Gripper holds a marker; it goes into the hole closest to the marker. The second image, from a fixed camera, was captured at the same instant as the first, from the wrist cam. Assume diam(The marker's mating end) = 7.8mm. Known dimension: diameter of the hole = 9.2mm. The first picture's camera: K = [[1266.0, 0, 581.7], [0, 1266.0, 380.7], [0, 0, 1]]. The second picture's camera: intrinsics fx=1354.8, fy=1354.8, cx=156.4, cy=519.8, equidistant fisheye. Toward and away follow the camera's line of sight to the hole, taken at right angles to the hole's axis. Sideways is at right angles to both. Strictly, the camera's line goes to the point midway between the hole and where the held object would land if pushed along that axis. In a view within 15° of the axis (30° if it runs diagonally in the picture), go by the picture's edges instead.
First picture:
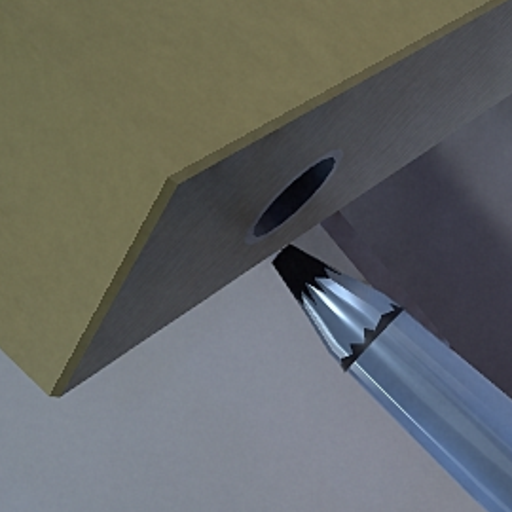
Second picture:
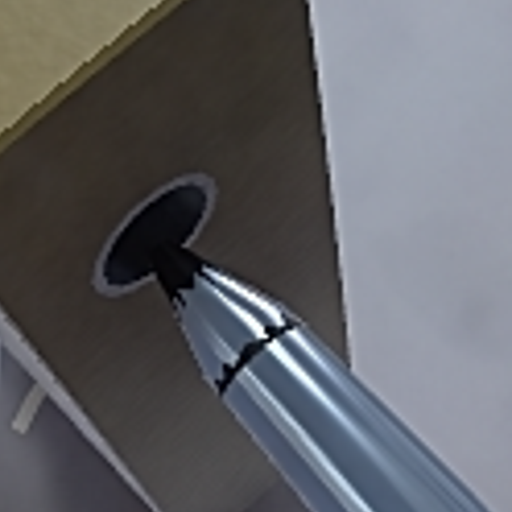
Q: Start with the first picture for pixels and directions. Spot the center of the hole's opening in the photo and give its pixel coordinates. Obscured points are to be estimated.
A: [294, 197]
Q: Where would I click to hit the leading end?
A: [280, 253]
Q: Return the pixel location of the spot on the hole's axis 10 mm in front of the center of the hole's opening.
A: [379, 282]
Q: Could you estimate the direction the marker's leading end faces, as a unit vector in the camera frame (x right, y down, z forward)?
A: [-0.72, -0.68, -0.12]
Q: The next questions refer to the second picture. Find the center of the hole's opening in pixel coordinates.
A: [156, 235]
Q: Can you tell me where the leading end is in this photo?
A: [159, 250]
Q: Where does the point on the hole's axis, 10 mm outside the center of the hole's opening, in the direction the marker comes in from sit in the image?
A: [252, 333]
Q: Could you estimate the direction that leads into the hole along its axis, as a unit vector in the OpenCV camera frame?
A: [-0.65, -0.72, 0.26]
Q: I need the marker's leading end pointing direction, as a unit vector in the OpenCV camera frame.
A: [-0.64, -0.74, 0.19]
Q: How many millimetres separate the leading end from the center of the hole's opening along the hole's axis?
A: 3.0 mm
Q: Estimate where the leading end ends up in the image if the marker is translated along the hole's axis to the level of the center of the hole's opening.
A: [130, 221]
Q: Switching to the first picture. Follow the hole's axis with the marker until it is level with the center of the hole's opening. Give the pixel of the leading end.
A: [255, 227]
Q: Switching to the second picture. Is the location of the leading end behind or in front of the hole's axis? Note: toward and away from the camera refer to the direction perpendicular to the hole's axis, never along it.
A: in front
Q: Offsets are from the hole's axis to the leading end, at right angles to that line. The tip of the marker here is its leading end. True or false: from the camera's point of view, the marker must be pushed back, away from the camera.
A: True
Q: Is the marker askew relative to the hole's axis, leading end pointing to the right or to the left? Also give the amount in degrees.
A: right, 1.9 degrees
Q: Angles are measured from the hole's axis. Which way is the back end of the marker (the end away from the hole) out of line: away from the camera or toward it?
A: Away from the camera
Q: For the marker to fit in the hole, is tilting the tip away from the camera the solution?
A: Yes
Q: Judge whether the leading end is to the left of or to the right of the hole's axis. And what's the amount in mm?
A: left, 0.5 mm
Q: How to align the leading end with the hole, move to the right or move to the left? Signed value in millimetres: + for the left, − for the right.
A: -0.5
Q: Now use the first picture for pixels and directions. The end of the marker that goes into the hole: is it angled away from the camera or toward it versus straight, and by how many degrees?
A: Toward the camera, 3.9°
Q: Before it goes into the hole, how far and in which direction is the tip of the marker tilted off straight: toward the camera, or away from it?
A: 3.9° toward the camera
